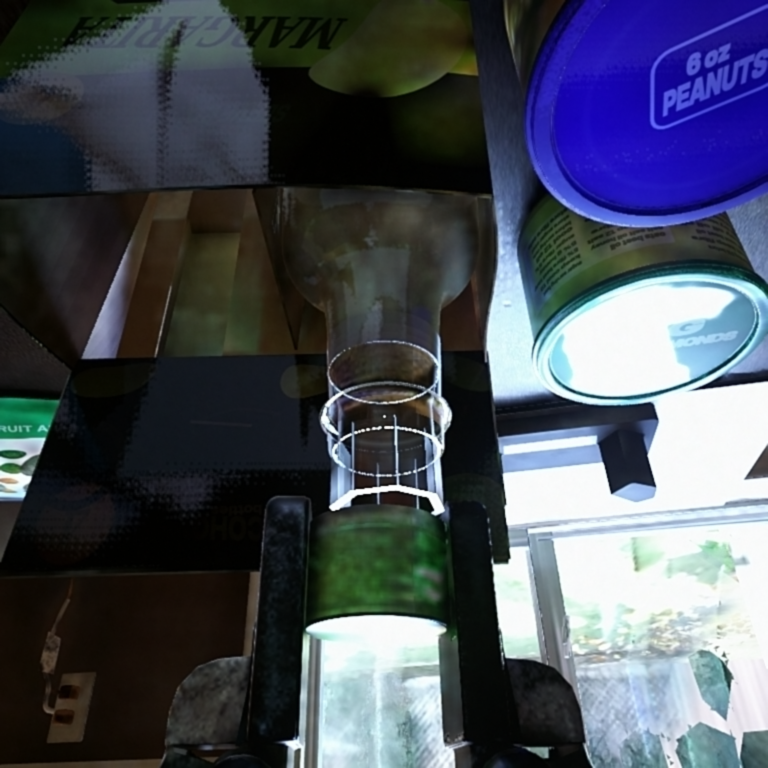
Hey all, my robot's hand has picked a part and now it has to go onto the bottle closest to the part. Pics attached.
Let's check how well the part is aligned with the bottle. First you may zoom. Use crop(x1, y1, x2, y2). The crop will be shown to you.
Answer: crop(300, 390, 510, 600)
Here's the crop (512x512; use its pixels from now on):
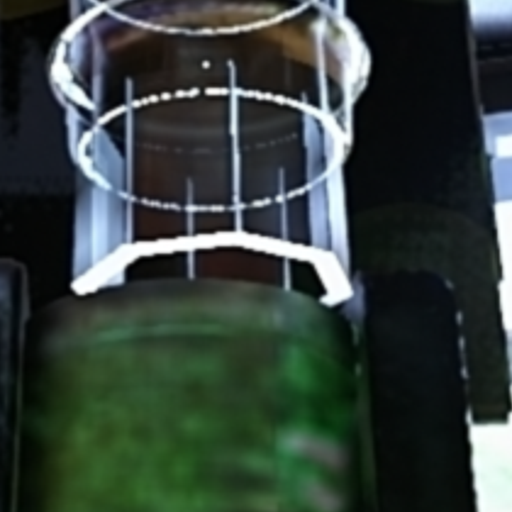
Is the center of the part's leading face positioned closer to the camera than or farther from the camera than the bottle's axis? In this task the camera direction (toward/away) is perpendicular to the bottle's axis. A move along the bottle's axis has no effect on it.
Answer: farther
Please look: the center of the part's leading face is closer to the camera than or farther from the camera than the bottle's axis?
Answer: farther
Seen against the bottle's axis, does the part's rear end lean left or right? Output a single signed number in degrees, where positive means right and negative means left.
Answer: -1
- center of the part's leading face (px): (185, 340)
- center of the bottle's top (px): (214, 289)
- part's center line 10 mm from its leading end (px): (186, 474)
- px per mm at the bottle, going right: 13.5
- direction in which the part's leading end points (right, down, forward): [-0.01, -0.84, 0.54]
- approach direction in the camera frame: [-0.02, -0.84, 0.54]
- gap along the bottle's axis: 2 mm
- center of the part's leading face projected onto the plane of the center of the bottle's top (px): (185, 313)
